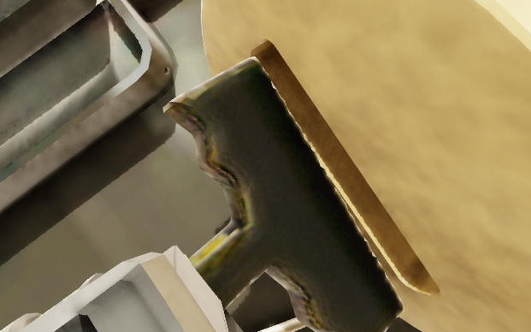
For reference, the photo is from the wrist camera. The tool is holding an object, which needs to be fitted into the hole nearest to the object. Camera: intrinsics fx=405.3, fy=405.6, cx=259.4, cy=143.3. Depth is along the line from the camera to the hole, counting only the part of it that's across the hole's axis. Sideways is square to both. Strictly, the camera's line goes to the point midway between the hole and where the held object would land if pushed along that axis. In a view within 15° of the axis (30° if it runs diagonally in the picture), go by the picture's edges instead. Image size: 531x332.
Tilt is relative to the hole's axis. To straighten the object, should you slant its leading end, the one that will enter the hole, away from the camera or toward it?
toward
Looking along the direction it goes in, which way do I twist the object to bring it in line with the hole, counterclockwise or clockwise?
Twist it 6° counterclockwise.
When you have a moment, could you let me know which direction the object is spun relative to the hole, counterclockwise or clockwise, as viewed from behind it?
Clockwise
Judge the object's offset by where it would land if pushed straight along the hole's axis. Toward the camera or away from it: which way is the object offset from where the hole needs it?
Away
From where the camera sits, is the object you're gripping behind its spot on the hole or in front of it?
Behind
